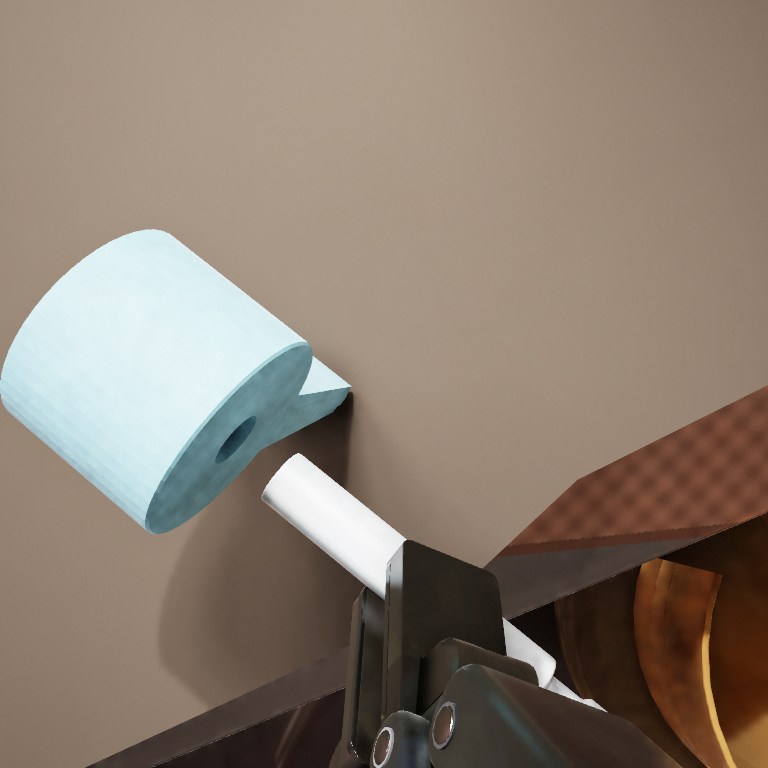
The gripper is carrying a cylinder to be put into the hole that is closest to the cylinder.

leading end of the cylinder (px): (280, 475)
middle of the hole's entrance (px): (236, 439)
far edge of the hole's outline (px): (241, 444)
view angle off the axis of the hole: 76°
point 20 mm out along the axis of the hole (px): (308, 499)
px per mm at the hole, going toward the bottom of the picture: 4.8
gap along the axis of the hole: 12.8 mm
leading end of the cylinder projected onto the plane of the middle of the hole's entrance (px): (233, 437)
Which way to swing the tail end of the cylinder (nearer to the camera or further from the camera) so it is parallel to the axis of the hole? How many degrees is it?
0°
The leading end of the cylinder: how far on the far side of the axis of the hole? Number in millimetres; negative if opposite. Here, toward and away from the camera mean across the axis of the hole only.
-3.4
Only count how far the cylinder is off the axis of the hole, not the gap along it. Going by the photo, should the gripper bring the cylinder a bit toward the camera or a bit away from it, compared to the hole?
A bit away from the camera, 3.4 mm.
